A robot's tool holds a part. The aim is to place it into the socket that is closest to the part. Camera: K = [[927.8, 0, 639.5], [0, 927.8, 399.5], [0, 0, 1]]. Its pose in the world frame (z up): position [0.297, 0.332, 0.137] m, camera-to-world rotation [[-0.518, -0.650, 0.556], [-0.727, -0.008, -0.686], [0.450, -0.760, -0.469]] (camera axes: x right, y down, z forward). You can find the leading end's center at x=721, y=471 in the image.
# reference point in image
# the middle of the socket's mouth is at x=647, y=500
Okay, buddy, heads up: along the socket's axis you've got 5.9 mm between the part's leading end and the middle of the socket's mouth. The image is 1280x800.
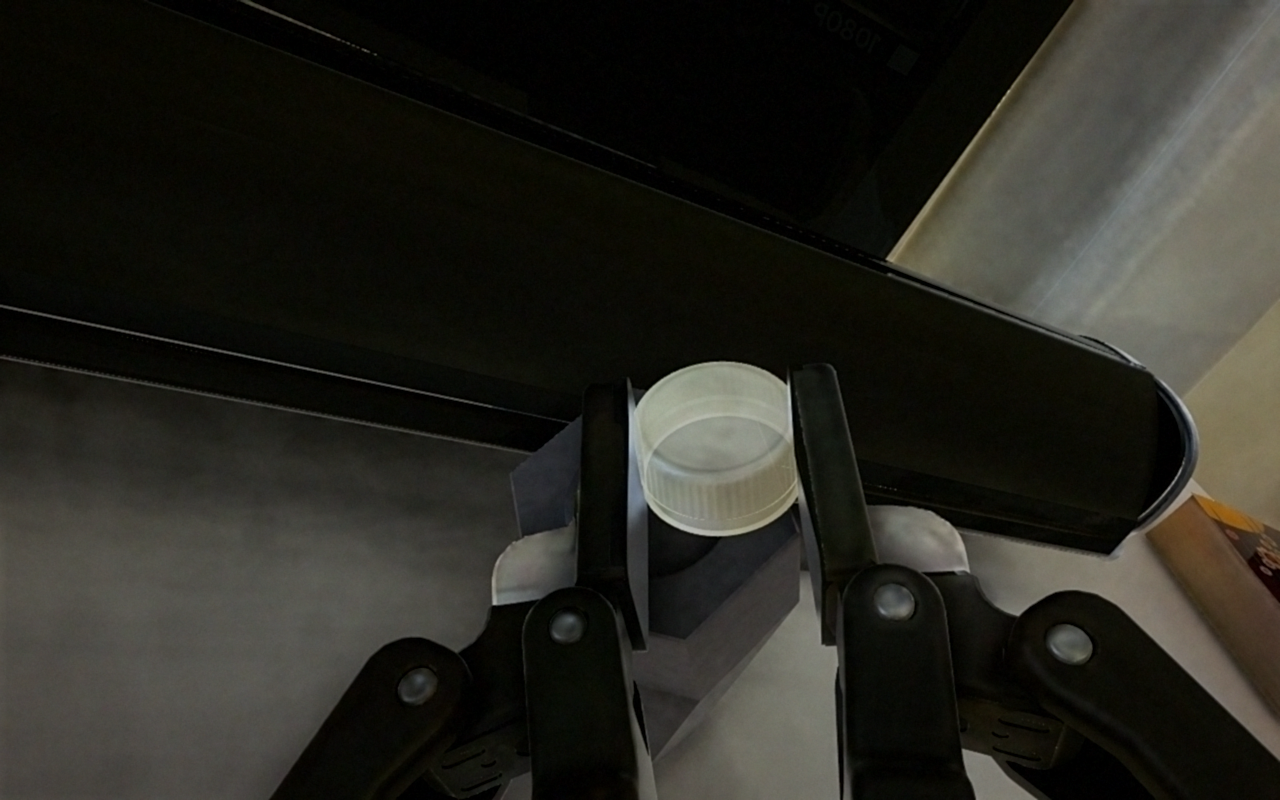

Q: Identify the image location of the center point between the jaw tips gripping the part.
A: x=711, y=412

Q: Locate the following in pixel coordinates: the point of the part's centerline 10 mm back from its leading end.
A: x=716, y=428

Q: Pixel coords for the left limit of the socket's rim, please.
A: x=564, y=515

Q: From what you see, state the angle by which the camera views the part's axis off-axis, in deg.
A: 42°

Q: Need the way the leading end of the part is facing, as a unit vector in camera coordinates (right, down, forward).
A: [0.14, 0.71, 0.69]

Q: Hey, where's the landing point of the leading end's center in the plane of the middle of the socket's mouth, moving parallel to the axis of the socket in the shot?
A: x=723, y=489

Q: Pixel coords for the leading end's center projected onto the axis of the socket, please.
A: x=643, y=482

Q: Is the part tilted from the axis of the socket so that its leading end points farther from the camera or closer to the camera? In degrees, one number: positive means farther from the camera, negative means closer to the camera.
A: -10

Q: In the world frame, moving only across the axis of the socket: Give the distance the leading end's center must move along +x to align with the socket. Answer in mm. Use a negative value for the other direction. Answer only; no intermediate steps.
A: 6

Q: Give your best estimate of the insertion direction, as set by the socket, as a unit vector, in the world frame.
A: [0.00, -0.65, -0.76]

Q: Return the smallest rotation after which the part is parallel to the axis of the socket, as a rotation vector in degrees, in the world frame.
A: [-5, -7, 6]
